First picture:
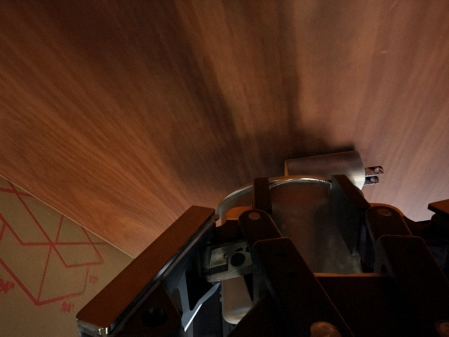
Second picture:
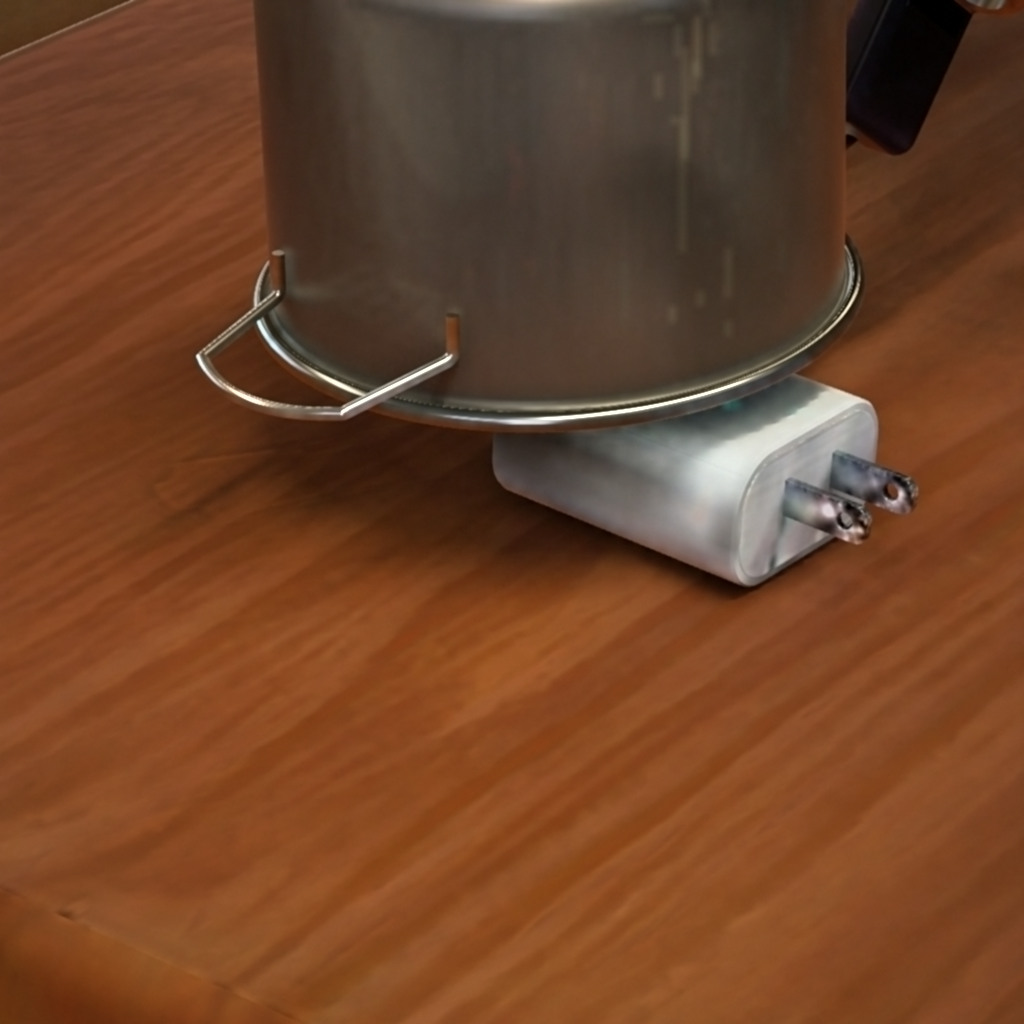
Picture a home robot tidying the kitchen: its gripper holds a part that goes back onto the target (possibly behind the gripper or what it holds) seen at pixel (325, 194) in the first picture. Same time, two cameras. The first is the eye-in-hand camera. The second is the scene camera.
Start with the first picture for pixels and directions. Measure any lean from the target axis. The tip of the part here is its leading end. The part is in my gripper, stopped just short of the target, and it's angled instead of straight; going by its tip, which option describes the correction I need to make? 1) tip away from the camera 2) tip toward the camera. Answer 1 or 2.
1
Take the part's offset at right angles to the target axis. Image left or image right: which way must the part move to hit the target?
Image right
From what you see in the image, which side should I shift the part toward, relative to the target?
The right
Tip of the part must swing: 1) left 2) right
1
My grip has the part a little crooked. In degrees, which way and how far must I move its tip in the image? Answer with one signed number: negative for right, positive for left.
4°
